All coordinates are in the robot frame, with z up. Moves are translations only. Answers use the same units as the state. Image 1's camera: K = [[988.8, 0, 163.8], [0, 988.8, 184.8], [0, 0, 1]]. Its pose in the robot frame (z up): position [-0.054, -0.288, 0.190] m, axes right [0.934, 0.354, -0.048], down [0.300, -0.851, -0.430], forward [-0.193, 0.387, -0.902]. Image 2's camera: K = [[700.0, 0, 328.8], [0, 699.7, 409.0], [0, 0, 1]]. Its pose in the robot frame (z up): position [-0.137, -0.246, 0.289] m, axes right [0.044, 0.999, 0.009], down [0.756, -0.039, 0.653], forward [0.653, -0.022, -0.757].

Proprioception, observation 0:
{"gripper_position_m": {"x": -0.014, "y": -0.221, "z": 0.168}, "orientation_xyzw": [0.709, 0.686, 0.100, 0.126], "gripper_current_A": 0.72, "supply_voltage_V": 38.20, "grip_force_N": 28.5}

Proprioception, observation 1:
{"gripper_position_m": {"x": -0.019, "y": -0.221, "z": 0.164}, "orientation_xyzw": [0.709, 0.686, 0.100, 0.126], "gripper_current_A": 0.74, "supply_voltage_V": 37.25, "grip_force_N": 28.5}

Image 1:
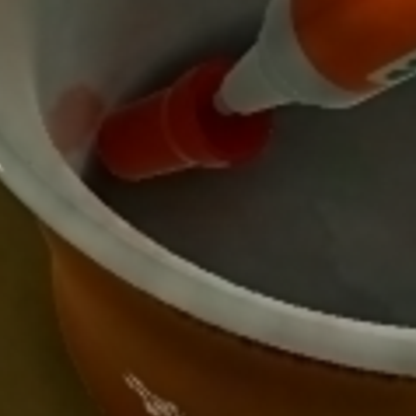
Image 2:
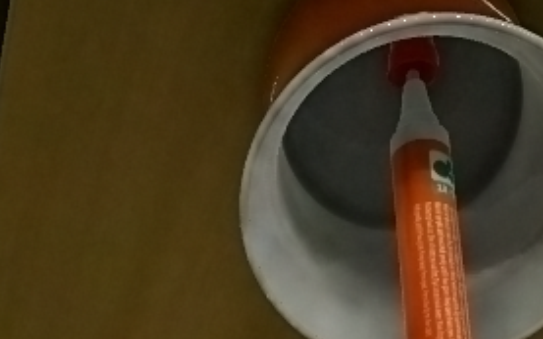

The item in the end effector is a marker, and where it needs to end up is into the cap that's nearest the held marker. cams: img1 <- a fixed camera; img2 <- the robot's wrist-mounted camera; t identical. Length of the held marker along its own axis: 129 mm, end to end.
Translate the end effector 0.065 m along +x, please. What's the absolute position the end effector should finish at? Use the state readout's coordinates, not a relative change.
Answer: {"x": 0.046, "y": -0.221, "z": 0.164}
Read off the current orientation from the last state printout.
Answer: [0.709, 0.686, 0.100, 0.126]
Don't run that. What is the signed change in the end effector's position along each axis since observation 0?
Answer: {"x": -0.005, "y": 0.000, "z": -0.004}
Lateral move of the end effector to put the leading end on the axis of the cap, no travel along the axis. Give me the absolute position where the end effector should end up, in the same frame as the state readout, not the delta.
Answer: {"x": -0.017, "y": -0.220, "z": 0.163}
